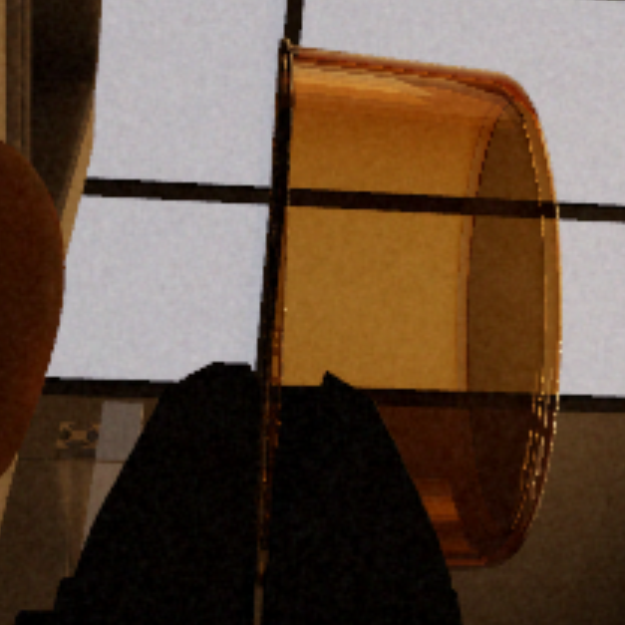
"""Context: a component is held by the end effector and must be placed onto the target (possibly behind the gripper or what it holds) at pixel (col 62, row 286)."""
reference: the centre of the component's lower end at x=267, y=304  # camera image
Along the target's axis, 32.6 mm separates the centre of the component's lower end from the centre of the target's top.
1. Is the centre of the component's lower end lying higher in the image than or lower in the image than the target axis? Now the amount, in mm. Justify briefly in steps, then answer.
Leading end at x=267, y=304, target at x=62, y=286
Gap along the axis ≈ 32.6 mm
Pushed straight on, it lands at x=59, y=296
Its miss has a component of 9.6 px toward the bottom of the picture
Scale that way ≈ 6.38 px/mm
Offset = 9.6 / 6.38 = 1.5 mm
Answer: lower, 1.5 mm
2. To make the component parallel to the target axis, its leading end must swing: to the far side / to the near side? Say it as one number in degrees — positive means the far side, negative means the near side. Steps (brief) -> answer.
If it were straight, the component would be seen about 94° from end-on
It's seen about 91° from end-on
Its rear end leans 94 - 91 = 3° to the near side, so its leading end points to the far side
Answer: -3
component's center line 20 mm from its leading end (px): x=391, y=309
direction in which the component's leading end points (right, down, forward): [-1.00, -0.04, -0.04]
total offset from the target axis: 3.5 mm
